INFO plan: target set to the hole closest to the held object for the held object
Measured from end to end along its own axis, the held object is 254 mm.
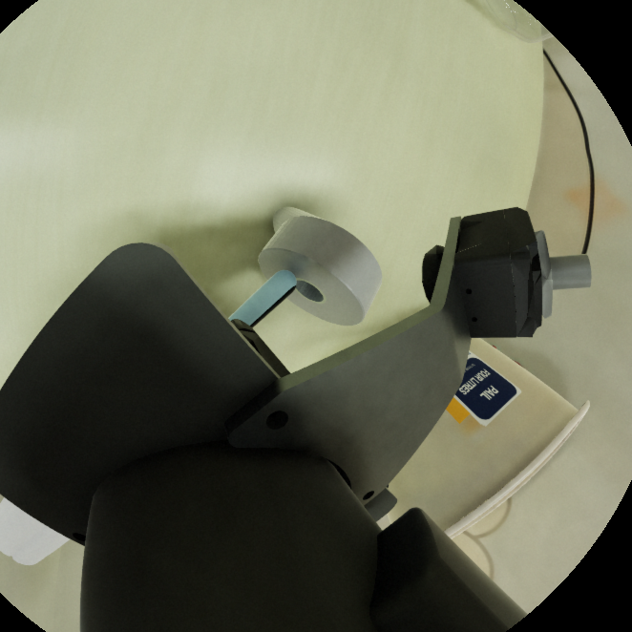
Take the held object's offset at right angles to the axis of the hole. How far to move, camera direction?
9.6 mm away from the camera.

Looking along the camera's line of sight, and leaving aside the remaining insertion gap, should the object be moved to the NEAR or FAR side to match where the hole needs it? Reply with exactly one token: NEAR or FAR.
FAR

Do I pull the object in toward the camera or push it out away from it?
Push it out away from the camera, 9.6 mm.

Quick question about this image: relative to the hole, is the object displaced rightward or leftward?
It's displaced leftward.

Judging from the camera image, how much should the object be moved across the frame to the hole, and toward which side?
12.1 mm toward the right

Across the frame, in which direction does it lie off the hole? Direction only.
left

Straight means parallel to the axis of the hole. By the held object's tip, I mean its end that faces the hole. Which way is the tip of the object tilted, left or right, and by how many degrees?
Right, 13 degrees

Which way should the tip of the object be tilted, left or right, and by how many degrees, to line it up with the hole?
Left, 13 degrees

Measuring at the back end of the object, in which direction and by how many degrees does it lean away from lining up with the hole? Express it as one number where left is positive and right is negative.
+13°
